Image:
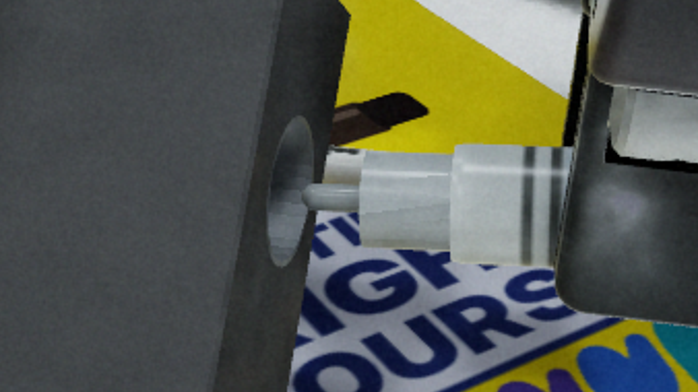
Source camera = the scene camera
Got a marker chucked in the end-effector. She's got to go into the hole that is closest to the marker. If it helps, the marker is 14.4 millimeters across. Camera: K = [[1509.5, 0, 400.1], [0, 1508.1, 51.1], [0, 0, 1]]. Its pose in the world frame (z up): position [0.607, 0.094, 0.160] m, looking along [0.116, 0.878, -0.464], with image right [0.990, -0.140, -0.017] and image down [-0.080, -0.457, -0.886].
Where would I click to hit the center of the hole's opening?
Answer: [291, 191]
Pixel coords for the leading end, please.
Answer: [302, 196]
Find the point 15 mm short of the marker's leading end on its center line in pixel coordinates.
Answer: [424, 201]
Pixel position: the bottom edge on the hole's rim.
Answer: [281, 261]
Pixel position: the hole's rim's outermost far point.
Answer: [310, 193]
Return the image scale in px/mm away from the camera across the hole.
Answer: 2.3
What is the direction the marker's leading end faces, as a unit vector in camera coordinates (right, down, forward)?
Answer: [-0.99, -0.03, 0.11]
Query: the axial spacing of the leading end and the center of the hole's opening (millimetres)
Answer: 1 mm
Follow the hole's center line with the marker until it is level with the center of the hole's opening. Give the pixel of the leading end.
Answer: [291, 195]
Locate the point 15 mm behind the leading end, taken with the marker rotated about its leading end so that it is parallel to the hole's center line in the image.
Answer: [421, 211]
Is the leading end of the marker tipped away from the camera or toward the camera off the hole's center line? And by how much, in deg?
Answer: Toward, 6°
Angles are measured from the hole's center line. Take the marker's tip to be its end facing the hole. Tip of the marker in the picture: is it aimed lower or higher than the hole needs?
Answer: lower
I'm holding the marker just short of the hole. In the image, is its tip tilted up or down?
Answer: Down
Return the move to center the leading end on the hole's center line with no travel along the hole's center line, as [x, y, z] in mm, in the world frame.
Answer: [0.0, -0.1, 0.7]
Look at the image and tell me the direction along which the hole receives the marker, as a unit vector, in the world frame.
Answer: [-0.92, 0.38, 0.00]
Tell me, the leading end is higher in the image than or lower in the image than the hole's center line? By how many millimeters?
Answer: Lower, 1 mm
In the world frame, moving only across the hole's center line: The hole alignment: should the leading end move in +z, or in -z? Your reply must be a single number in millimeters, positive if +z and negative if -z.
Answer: 1
